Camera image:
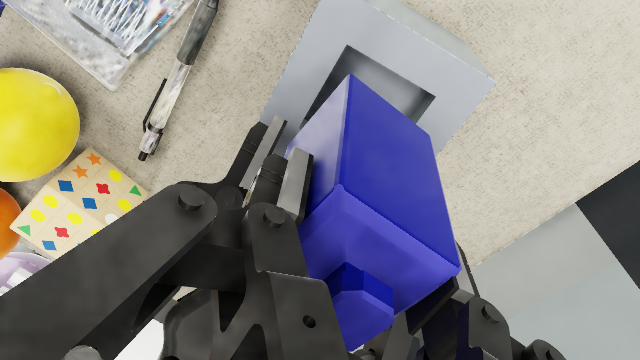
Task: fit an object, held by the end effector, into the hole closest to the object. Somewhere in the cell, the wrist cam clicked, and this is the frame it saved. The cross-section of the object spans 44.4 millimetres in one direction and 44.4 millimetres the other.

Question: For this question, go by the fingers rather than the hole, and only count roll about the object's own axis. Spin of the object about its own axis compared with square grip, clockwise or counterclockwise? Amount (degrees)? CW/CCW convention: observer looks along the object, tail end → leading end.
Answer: clockwise, 10°
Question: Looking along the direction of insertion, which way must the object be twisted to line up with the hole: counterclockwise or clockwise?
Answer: counterclockwise
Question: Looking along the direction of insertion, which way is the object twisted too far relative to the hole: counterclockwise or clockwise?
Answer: clockwise
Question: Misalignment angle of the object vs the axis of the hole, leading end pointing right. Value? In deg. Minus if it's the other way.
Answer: 1
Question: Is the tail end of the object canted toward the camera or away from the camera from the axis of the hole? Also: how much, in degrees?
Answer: away, 3°
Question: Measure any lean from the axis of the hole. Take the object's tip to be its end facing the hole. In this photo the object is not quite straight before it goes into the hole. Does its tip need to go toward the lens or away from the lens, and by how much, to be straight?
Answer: Away from the lens, 3°
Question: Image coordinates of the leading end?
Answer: (357, 141)
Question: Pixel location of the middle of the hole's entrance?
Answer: (364, 113)
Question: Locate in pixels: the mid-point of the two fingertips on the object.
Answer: (358, 212)
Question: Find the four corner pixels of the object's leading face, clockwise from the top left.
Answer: (350, 71), (431, 135), (363, 199), (286, 146)
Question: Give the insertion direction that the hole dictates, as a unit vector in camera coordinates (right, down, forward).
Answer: [0.08, -0.52, 0.85]
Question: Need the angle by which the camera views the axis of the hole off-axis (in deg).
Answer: 23°
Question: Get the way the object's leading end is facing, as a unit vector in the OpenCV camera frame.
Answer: [0.09, -0.56, 0.82]
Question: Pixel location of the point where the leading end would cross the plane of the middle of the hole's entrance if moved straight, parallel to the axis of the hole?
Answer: (357, 113)
